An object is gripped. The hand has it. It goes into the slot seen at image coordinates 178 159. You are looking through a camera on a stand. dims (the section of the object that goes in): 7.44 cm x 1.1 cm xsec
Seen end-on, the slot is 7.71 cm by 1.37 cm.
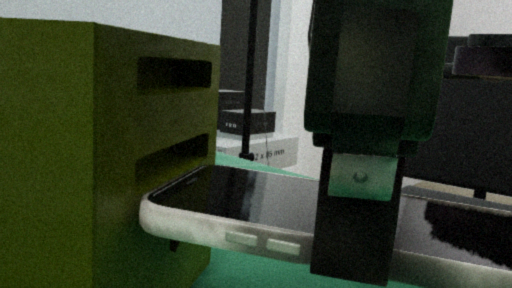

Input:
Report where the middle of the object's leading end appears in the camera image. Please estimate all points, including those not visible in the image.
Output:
(171, 190)
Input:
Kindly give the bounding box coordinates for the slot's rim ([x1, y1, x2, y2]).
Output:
[134, 131, 208, 199]
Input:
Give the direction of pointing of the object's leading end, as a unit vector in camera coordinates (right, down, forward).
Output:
[-0.97, -0.15, 0.20]
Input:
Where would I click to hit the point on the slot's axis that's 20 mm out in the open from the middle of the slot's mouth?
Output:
(224, 164)
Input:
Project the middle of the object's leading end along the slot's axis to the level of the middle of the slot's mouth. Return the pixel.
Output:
(166, 189)
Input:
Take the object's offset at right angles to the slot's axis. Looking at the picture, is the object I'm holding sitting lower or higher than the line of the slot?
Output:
lower
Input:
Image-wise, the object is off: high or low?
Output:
Low
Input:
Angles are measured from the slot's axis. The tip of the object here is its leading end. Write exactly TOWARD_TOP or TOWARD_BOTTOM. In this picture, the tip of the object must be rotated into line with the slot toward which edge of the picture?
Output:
TOWARD_BOTTOM
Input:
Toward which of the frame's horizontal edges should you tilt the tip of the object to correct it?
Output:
Toward the bottom edge
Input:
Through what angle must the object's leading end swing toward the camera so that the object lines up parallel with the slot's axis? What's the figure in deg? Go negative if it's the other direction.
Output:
-0.5
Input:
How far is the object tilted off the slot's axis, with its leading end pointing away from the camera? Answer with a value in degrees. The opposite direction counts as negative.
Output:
-0.5
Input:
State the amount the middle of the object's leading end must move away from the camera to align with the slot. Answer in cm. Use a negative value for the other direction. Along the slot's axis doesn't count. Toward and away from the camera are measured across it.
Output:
0.9
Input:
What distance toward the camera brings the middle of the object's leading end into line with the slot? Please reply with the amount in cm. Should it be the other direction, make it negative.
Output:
-0.9
